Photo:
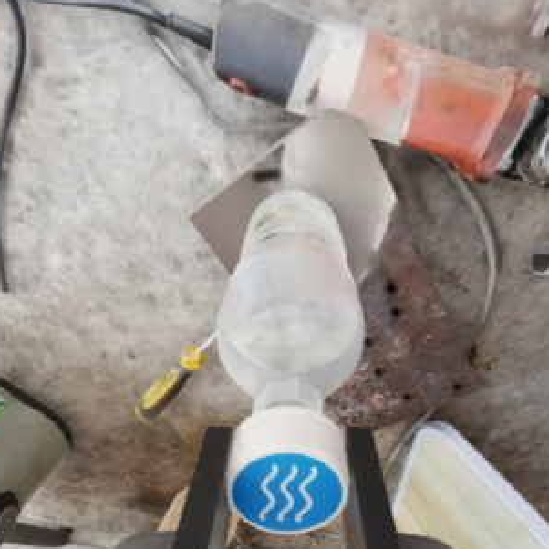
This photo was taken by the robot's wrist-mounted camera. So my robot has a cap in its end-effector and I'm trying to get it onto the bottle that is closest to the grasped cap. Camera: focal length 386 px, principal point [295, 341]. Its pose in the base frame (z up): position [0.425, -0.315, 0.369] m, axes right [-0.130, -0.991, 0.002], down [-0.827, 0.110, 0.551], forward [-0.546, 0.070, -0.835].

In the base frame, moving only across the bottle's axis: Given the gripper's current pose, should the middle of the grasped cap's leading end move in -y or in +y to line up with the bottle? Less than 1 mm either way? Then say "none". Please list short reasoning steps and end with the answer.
Move right ≈ -0.3 mm, along [-0.15, -0.99, 0.00]
Move away from the camera ≈ 16.9 mm, along [-0.99, 0.15, 0.00]
y: -0.3 × -0.99 + 16.9 × 0.15 = 2.8 mm
Answer: +y
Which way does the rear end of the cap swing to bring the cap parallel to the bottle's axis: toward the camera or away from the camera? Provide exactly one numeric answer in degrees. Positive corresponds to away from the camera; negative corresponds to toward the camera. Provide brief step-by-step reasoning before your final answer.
Leading end at [288, 453]
10 mm back along its center line: [288, 481]
If it were straight, that would be at [287, 484]
The difference has a component of 2.8 px toward the camera
At about 2.53 px/mm, that's 2.8 / 2.53 = 1.1 mm
Its rear end leans asin(1.1 / 10) = 6° that way, so its leading end points away from the camera
Answer: +6
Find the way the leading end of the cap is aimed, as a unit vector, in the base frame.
[-0.11, 0.02, -0.99]
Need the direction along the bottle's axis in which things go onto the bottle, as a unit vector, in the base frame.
[0.00, 0.00, -1.00]
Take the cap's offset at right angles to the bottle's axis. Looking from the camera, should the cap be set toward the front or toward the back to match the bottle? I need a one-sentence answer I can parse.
It should be set toward the back.
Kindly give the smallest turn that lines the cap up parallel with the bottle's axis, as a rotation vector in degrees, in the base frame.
[-1, -6, 0]
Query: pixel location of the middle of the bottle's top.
[288, 423]
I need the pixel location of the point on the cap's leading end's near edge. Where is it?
[289, 405]
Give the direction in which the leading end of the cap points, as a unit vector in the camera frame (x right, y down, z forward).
[0.00, -0.46, 0.89]
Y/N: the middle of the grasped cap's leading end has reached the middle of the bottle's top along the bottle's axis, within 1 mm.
no
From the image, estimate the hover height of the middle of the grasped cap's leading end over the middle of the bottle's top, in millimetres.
27.6
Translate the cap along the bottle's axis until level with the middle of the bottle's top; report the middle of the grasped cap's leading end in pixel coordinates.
[289, 387]
